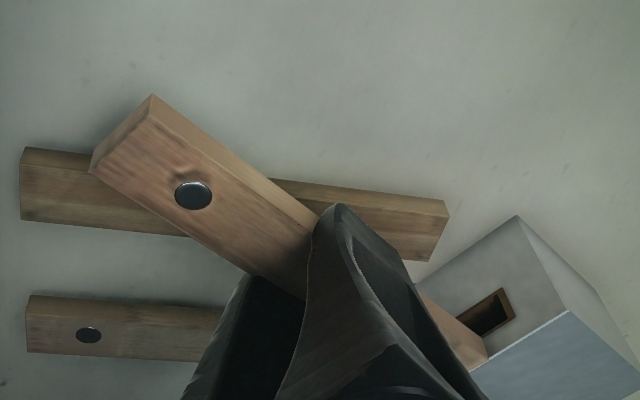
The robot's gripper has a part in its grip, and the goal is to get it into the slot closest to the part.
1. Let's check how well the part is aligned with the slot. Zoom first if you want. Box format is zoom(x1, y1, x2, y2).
zoom(360, 210, 550, 400)
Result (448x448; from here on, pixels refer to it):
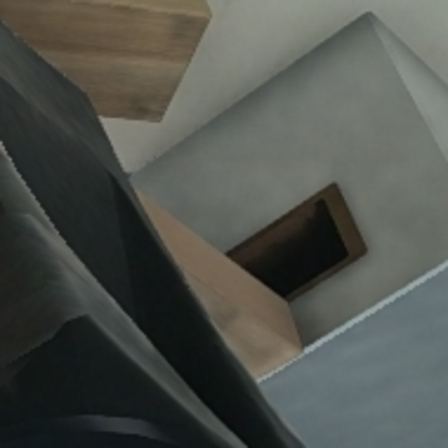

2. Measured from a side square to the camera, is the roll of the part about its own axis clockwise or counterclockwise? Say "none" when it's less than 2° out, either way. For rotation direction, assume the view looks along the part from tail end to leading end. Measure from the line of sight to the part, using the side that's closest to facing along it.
clockwise
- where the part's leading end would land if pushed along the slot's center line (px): (234, 366)
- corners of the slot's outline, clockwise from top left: (188, 284), (323, 197), (349, 256), (209, 344)

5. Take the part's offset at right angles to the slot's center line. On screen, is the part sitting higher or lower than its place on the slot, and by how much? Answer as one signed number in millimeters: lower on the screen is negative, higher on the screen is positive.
-11 mm

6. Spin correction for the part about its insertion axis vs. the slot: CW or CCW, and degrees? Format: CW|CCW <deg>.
CCW 2.9

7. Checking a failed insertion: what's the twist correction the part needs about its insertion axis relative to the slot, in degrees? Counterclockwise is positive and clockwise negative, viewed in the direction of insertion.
2.9°

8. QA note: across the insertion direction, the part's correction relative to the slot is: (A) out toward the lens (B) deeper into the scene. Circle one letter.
B
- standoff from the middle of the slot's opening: 1 mm
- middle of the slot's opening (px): (266, 271)
